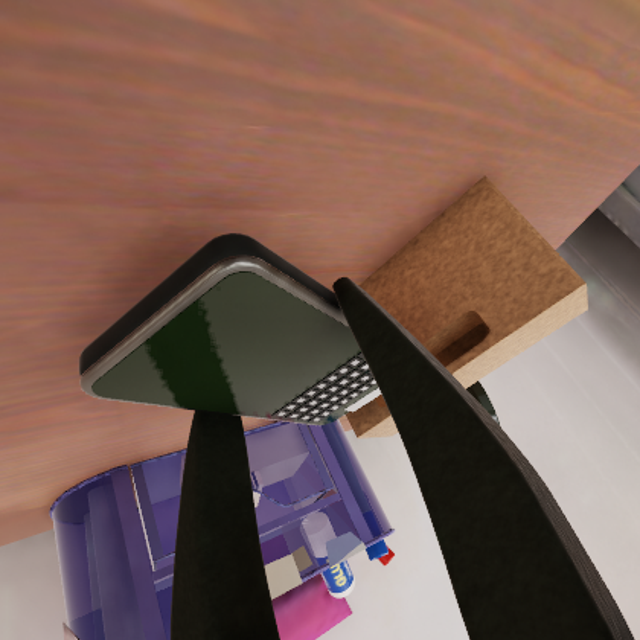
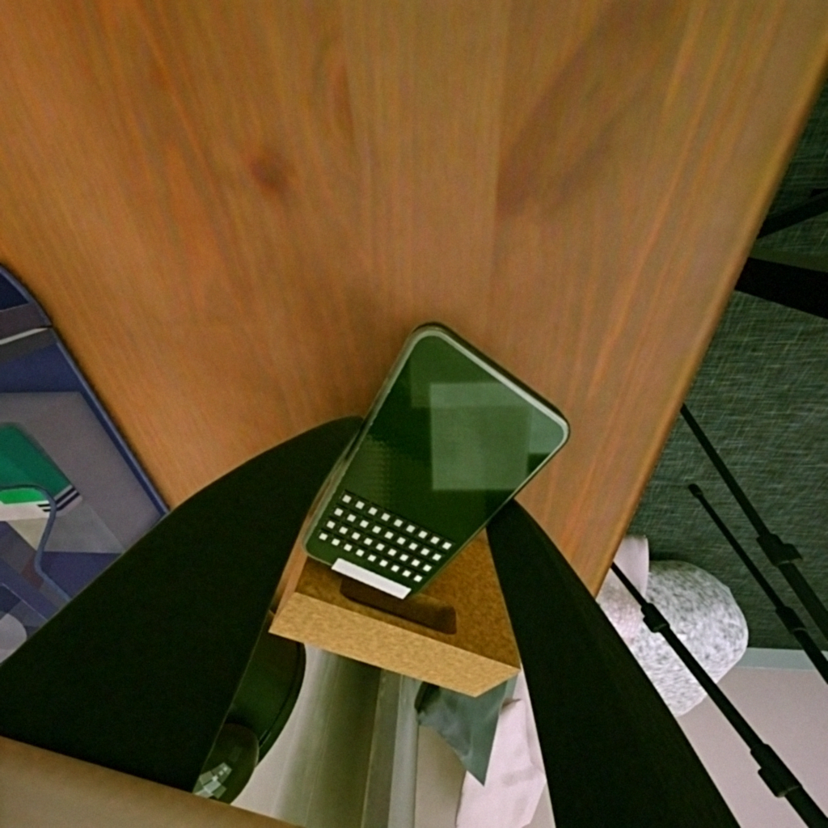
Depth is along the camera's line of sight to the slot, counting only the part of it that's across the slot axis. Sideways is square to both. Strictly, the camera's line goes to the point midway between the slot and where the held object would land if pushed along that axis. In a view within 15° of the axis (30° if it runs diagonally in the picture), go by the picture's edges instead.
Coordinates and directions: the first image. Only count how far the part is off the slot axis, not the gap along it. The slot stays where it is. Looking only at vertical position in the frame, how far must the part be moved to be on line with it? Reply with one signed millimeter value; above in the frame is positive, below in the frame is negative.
+17 mm
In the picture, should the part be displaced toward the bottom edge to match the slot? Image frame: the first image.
No
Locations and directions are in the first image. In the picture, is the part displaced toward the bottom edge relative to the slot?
Yes
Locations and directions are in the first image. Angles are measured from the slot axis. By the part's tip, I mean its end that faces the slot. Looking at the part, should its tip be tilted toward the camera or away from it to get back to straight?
away
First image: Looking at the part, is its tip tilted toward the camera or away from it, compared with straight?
toward
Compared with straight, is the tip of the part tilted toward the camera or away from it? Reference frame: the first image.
The tip is tilted 5° toward the camera.
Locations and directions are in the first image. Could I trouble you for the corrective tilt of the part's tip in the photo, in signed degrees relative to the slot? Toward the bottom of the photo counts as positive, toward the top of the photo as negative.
-4°
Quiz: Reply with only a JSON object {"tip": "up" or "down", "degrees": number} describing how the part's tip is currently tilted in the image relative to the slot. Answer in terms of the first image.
{"tip": "down", "degrees": 4}
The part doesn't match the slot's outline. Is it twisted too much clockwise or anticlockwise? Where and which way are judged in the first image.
clockwise
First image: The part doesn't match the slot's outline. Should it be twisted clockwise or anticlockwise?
anticlockwise
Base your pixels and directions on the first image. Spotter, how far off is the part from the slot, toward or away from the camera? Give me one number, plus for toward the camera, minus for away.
-18 mm
